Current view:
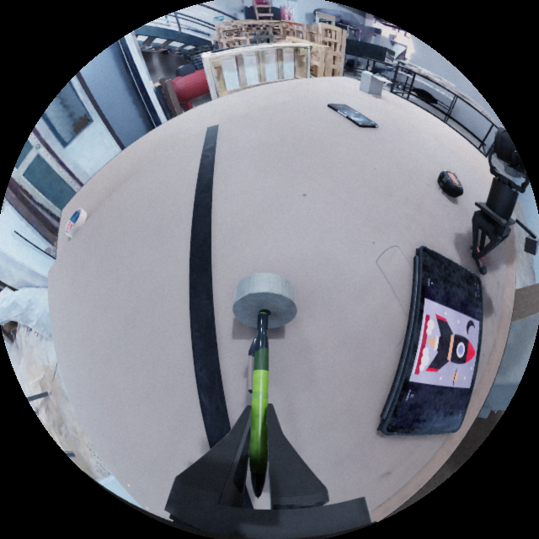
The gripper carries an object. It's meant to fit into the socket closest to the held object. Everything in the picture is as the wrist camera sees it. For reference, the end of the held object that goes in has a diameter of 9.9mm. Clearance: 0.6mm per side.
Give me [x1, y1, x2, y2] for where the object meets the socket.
[210, 290, 310, 390]
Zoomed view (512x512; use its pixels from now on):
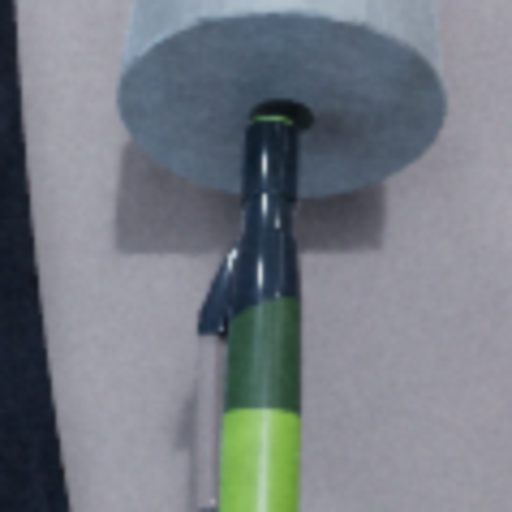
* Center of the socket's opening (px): (281, 118)
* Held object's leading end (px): (272, 125)
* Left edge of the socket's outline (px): (248, 117)
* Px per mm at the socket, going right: 5.9
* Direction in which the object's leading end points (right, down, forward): [0.01, -0.69, 0.72]
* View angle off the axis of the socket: 56°
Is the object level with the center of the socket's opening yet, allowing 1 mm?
Yes
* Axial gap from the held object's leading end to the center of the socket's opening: 0.1 mm
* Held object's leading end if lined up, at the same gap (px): (281, 118)
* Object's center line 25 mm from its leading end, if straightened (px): (267, 254)
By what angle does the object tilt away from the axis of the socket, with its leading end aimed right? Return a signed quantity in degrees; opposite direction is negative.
0
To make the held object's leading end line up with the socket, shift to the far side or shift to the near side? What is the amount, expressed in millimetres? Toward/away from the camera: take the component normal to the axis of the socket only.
2.0 mm to the near side
